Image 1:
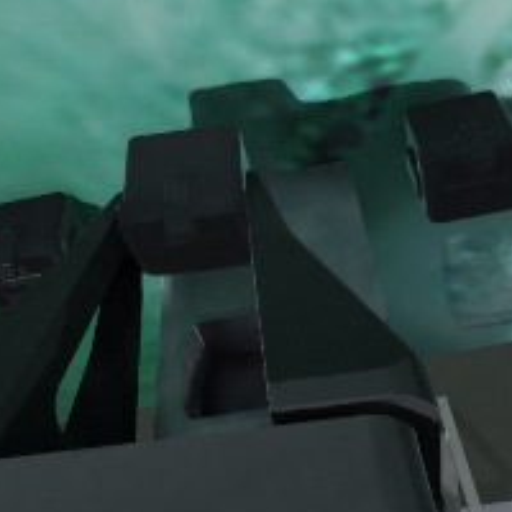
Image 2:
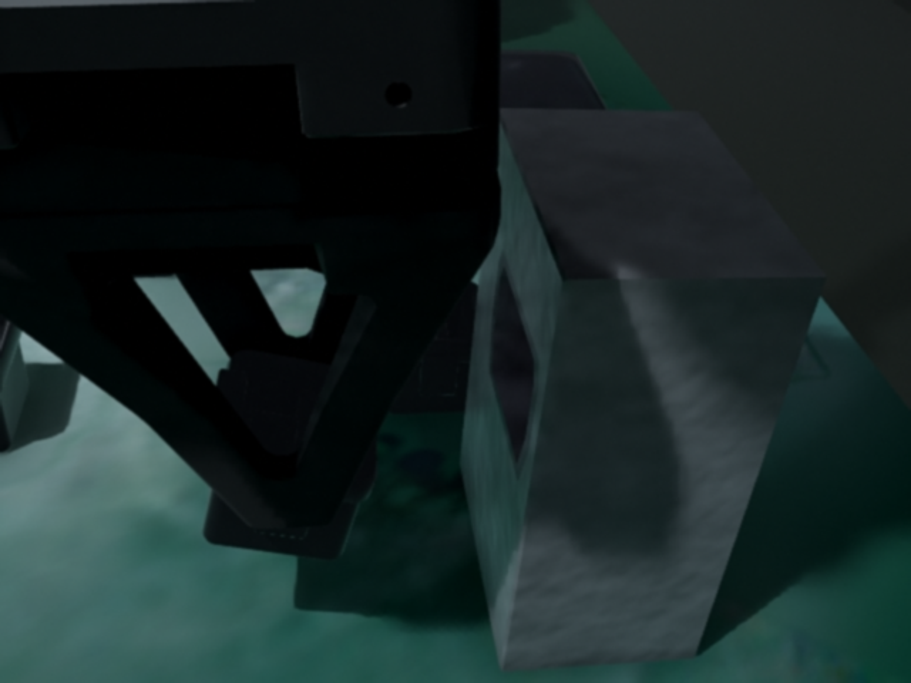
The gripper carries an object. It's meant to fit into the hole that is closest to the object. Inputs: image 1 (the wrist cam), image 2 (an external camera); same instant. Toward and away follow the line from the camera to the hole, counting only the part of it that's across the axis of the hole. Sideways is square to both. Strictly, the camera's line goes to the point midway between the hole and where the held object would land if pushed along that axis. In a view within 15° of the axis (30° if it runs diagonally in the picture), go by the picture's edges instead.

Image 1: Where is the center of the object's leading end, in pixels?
(203, 229)

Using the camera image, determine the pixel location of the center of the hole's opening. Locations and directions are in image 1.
(246, 359)

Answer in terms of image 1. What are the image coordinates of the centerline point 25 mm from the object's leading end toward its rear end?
(182, 179)

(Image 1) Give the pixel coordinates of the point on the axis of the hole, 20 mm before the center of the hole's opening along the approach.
(227, 316)

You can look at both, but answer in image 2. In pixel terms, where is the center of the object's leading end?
(365, 466)

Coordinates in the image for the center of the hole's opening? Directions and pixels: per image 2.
(510, 364)

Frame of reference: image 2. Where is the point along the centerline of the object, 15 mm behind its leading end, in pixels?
(286, 454)

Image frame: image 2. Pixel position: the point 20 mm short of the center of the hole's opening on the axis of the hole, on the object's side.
(402, 366)

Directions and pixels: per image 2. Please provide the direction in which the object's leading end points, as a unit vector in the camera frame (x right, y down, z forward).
[0.96, 0.19, 0.22]

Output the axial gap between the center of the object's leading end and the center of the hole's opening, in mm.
26.5 mm

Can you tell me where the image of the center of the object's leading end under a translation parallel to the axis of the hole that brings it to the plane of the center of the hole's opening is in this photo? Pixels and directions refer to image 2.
(502, 461)

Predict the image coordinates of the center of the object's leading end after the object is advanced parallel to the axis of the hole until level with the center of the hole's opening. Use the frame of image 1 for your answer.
(228, 288)

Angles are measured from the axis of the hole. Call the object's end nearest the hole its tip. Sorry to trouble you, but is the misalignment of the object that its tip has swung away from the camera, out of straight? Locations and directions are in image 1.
Yes

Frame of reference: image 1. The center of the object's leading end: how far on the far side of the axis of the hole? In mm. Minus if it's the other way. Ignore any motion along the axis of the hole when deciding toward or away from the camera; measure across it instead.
21.1

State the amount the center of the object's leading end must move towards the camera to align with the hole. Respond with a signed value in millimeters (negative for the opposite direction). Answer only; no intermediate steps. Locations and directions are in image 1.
21.1

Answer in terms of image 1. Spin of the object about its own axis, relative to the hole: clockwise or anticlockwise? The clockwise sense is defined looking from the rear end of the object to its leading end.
clockwise

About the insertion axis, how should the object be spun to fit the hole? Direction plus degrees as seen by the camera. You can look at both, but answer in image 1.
CCW 2.3°

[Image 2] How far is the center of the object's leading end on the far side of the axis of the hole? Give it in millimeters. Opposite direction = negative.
10.9

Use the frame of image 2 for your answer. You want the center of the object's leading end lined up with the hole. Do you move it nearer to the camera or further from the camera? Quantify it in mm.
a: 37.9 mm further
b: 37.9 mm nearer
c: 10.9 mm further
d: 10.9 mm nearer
d

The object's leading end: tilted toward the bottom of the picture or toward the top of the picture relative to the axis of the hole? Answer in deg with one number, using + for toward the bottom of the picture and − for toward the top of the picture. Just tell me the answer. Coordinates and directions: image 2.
11.4
